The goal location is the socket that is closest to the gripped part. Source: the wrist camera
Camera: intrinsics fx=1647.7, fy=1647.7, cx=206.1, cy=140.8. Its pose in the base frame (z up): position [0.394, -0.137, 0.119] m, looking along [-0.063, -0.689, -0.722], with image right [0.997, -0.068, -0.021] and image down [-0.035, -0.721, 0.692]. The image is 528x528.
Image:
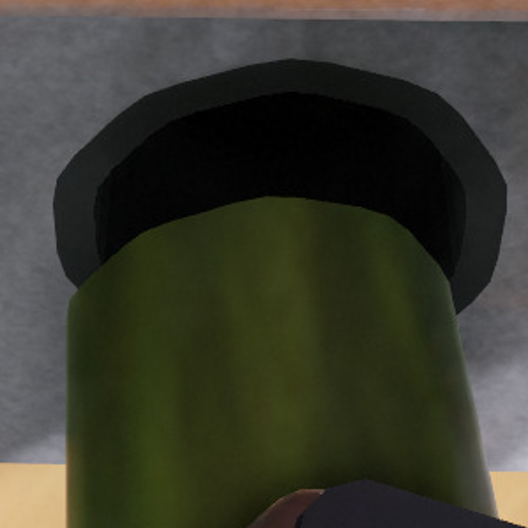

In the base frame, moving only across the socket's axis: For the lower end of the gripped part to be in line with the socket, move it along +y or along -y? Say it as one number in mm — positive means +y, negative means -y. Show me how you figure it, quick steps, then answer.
Move right ≈ 1.6 mm, along [1.00, -0.03, 0.00]
Move to the far side ≈ 0.1 mm, along [-0.03, -1.00, 0.00]
y: 1.6 × -0.03 + 0.1 × -1.0 = -0.1 mm
Answer: -0.1
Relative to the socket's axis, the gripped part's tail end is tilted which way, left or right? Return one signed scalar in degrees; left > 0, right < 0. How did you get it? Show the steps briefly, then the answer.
Leading end at (262, 329)
10 mm back along its center line: (274, 449)
If it were straight, that would be at (262, 447)
The difference has a component of 12.3 px right
At about 15.19 px/mm, that's 12.3 / 15.19 = 0.8 mm
Its tail end leans asin(0.8 / 10) = 5° that way, so its leading end points left
Answer: -5
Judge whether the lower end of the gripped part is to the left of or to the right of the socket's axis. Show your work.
Leading end at (262, 329), socket at (283, 232)
Gap along the axis ≈ 9.4 mm
Pushed straight in, it lands at (261, 231)
Its miss has a component of 21.5 px left
Scale that way ≈ 13.46 px/mm
Offset = 21.5 / 13.46 = 1.6 mm
Answer: Left
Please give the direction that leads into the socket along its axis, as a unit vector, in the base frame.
[0.00, 0.00, -1.00]
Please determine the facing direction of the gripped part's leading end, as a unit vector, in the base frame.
[-0.08, 0.03, -1.00]
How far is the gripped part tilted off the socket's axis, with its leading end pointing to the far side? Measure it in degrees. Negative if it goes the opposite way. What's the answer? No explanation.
-1
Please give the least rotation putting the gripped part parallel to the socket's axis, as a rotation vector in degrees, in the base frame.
[-1, -5, 0]
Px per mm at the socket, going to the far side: 9.2
